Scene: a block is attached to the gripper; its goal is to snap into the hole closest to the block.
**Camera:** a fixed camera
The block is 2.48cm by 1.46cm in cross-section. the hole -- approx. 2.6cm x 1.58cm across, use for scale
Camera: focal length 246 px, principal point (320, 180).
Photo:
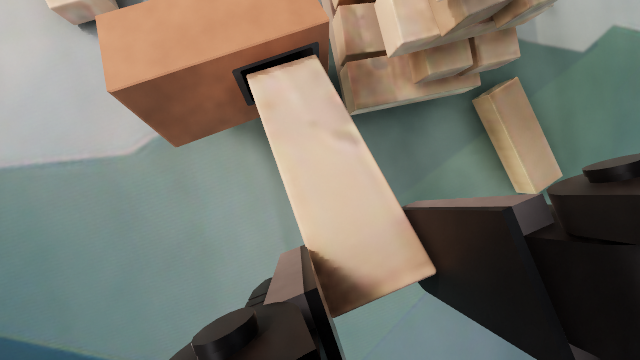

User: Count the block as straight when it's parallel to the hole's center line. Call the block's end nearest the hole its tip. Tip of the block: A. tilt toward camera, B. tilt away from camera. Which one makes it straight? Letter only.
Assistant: A
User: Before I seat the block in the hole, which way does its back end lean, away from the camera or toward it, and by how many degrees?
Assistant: Toward the camera, by 6 degrees.
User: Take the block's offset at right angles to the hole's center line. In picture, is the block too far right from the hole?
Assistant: Yes
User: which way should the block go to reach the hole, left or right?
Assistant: left
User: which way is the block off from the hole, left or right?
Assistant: right
